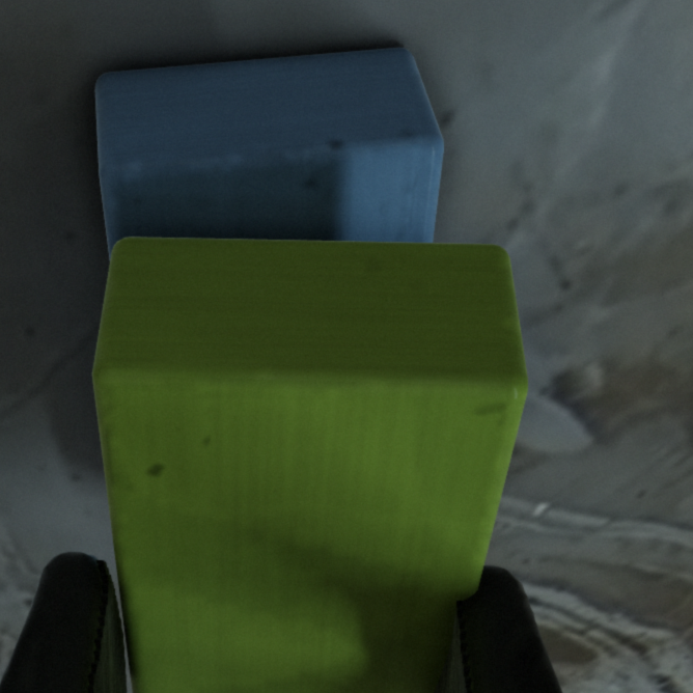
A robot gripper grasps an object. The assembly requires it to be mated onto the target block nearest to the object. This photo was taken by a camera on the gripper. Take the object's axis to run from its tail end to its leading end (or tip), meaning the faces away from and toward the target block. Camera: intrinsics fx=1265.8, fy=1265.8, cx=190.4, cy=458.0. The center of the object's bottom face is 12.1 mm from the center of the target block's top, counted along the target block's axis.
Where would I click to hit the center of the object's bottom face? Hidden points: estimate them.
[296, 482]
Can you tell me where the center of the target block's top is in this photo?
[273, 408]
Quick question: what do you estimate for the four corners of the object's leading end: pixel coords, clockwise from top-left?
[111, 228], [511, 236], [423, 657], [152, 646]
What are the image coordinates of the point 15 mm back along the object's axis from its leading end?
[294, 621]
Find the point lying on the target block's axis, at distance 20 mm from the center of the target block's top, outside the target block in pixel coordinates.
[301, 570]
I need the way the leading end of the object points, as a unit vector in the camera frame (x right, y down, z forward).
[0.06, -0.76, 0.64]
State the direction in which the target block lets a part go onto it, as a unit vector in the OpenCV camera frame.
[-0.08, -0.75, 0.66]
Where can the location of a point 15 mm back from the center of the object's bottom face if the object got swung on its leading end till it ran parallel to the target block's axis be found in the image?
[319, 618]
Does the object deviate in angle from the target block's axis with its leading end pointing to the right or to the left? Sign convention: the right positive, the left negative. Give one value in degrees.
8.2
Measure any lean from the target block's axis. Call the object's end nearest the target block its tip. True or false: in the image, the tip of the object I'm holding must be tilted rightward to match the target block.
False
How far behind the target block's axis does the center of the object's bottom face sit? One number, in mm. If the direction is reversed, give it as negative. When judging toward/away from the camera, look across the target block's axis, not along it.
-2.6
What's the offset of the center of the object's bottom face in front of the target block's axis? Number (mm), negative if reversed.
2.6
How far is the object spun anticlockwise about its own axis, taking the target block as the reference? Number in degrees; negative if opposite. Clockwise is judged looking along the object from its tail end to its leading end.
-1.0
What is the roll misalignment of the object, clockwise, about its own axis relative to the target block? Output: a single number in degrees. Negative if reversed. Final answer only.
1.0
